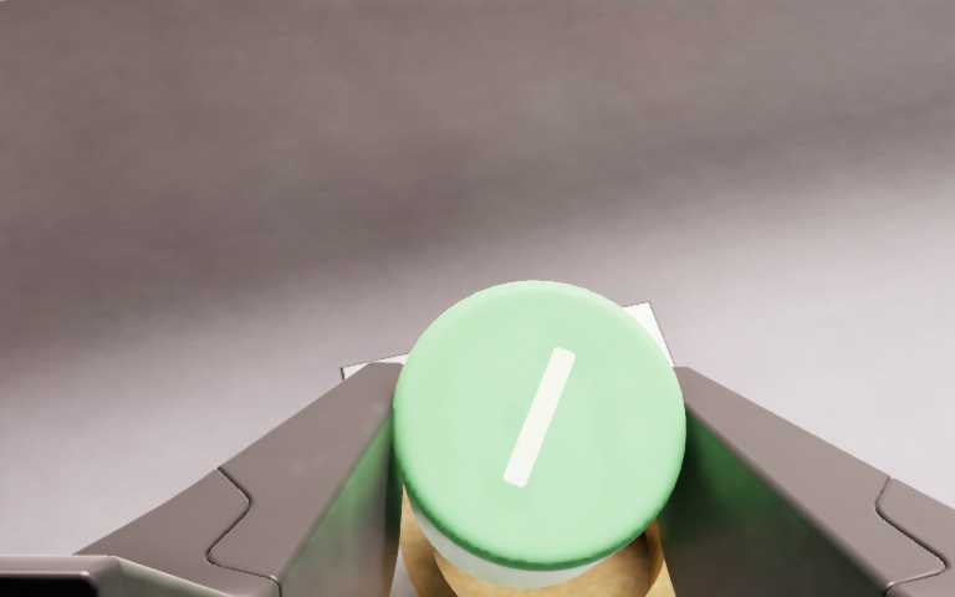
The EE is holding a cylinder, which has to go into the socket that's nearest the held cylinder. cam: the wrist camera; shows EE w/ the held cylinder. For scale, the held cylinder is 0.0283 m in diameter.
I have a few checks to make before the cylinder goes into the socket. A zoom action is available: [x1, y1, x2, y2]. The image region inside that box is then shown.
[330, 107, 820, 597]
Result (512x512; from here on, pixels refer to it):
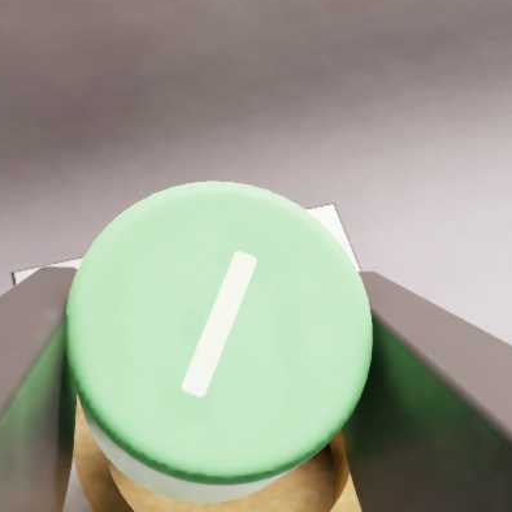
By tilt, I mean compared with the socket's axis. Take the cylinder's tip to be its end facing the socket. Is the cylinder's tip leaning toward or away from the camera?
It's leaning away from the camera.
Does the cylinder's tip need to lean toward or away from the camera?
It needs to lean toward the camera.
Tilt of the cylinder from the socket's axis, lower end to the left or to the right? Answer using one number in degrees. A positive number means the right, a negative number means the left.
-2.9
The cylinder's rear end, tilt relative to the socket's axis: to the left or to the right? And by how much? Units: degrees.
Right, 2.9°
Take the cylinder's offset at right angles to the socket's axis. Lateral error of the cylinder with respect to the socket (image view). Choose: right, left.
Left
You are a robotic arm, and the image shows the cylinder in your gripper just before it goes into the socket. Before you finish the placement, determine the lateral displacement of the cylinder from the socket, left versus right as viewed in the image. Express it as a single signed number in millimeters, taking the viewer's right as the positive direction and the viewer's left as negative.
-4.3 mm
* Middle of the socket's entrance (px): [228, 425]
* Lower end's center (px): [200, 377]
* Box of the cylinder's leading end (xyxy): [79, 261, 322, 503]
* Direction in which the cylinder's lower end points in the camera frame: [-0.02, 0.34, 0.94]
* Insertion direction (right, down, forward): [-0.01, 0.54, 0.84]
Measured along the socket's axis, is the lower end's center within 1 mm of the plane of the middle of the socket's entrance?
No
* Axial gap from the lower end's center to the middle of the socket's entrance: 15.4 mm
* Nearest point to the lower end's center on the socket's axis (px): [237, 379]
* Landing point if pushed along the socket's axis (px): [195, 423]
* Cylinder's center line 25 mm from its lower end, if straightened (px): [212, 276]
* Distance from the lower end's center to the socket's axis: 4.3 mm
